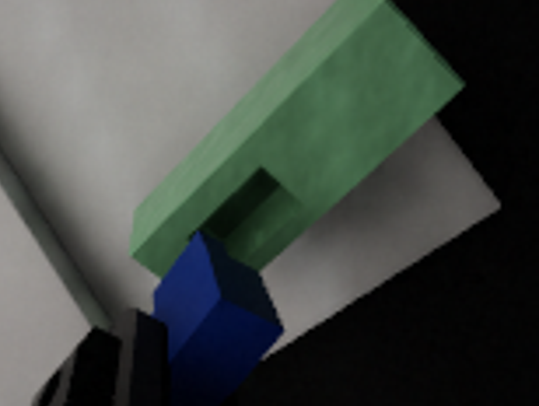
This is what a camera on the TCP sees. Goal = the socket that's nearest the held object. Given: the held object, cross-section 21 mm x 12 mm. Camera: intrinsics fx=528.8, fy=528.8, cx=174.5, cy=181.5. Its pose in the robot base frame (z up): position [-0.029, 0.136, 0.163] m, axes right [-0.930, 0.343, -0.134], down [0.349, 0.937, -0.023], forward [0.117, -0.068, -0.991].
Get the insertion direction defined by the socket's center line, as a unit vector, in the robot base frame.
[0.00, -0.41, -0.91]
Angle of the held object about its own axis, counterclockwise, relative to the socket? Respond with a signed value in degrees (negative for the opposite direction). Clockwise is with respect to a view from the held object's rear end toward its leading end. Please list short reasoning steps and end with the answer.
Across its leading end, its midline runs from (168, 301) to (215, 238)
Matched to the socket, that would run from (163, 298) to (220, 242)
So it's rolled about 9° counterclockwise
Final answer: 9
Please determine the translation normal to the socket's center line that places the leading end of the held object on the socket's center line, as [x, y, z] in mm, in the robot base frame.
[-12.9, -1.0, 0.5]
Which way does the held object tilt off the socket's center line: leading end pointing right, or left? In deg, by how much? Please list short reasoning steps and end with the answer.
Leading end at (191, 270)
20 mm back along its center line: (206, 337)
If it were straight, that would be at (197, 335)
The difference has a component of 8.5 px right
At about 6.18 px/mm, that's 8.5 / 6.18 = 1.4 mm
Its rear end leans asin(1.4 / 20) = 4° that way, so its leading end points left
Final answer: Left, 4°
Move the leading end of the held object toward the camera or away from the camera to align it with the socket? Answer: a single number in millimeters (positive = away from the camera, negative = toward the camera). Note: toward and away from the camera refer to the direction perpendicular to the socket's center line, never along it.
-3.3
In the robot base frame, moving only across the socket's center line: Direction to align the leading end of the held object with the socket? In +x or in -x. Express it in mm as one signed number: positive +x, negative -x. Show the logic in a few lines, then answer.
Move right ≈ 12.5 mm, along [-0.99, 0.15, -0.07]
Move away from the camera ≈ -3.3 mm, along [0.17, 0.90, -0.40]
x: 12.5 × -0.99 + -3.3 × 0.17 = -12.9 mm
Final answer: -12.9
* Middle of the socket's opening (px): (244, 222)
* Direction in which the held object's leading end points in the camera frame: [-0.09, -0.38, 0.92]
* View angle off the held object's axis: 33°
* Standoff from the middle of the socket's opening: 9.8 mm
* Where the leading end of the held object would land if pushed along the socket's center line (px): (189, 247)
